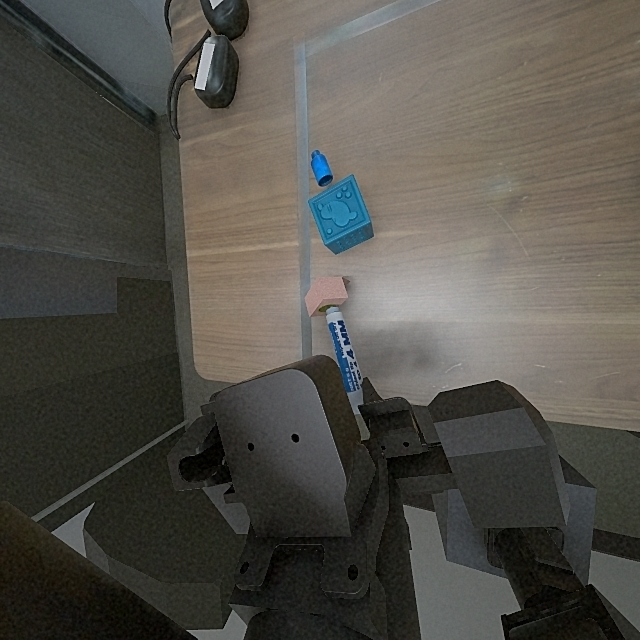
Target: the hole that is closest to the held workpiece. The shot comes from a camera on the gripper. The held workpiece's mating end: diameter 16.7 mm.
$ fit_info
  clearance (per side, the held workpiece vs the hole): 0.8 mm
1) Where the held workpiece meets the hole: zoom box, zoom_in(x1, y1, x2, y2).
zoom_in(260, 270, 360, 370)
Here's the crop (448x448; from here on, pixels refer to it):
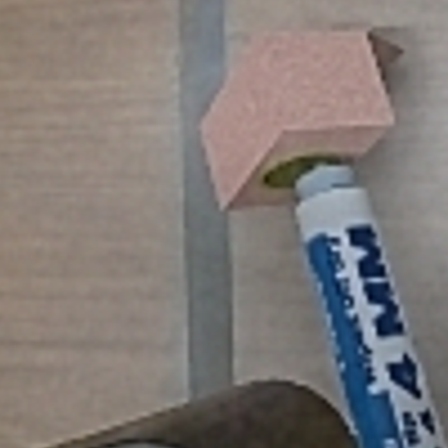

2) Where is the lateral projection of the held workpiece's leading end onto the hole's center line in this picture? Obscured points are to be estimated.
(304, 188)

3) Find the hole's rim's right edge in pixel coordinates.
(335, 161)

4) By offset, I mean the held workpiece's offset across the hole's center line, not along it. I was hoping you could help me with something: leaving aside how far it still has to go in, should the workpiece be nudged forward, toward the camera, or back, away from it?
back

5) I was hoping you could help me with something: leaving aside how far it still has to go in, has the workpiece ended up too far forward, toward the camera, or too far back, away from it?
forward

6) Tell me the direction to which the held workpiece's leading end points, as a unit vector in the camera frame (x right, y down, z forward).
[-0.25, -0.92, 0.31]

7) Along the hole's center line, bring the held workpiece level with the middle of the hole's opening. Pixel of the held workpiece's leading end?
(314, 146)

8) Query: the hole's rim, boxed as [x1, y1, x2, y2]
[263, 154, 335, 188]

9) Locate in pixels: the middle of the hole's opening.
(299, 172)

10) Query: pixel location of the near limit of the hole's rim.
(295, 158)

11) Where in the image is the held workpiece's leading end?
(319, 163)
